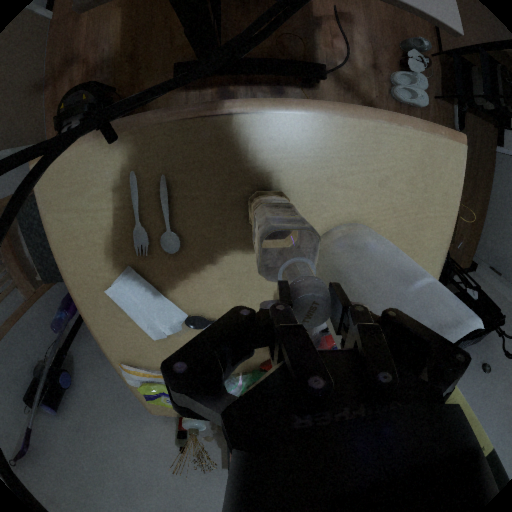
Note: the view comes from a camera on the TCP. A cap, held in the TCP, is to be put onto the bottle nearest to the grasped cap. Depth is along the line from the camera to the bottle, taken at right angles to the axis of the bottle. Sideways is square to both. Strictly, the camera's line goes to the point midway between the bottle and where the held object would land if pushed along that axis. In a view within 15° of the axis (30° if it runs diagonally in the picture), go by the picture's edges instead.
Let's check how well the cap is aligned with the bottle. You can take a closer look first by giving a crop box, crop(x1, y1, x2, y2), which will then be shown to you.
crop(260, 240, 360, 340)
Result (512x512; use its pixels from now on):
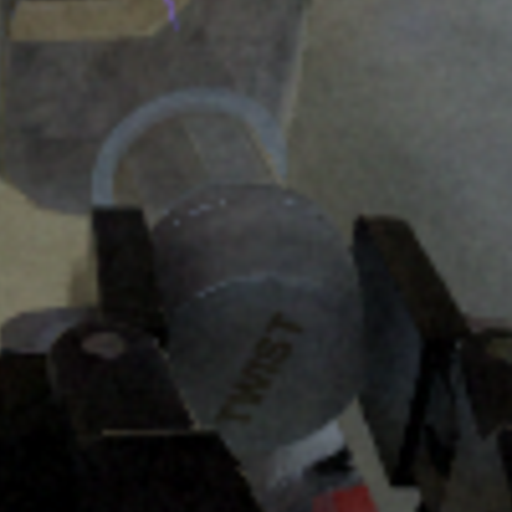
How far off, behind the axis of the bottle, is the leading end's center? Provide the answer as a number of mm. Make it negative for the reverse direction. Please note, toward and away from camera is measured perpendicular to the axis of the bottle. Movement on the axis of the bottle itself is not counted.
1.2
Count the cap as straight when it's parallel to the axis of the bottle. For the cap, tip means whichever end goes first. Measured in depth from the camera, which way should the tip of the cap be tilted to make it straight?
Toward the camera
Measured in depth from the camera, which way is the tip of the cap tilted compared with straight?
Away from the camera
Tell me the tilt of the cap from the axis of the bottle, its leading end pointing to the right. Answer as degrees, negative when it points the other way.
6
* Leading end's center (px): (241, 279)
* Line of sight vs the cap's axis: 35°
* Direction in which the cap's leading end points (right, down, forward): [0.07, -0.42, 0.91]
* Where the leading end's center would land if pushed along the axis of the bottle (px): (231, 253)
